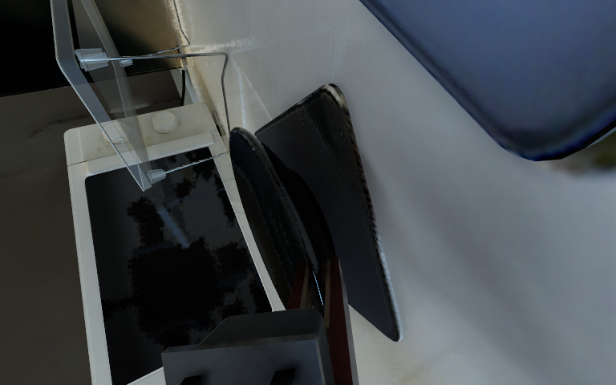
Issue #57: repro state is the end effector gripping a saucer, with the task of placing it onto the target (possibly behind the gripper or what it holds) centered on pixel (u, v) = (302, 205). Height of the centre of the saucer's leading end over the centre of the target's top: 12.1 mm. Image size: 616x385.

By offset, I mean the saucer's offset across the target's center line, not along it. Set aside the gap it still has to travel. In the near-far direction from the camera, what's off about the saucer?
It's too near the camera.
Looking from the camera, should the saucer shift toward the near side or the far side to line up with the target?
Far side
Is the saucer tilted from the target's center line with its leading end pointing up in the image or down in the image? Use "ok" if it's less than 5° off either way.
ok
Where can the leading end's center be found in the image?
[304, 224]
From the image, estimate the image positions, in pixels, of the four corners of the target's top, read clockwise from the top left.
[252, 133], [333, 75], [402, 352], [290, 255]
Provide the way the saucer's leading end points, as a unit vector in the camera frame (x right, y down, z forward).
[0.88, -0.33, 0.34]
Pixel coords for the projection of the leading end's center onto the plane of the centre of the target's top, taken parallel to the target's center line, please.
[319, 218]
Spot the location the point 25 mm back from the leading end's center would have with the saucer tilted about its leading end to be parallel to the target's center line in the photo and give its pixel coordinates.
[272, 237]
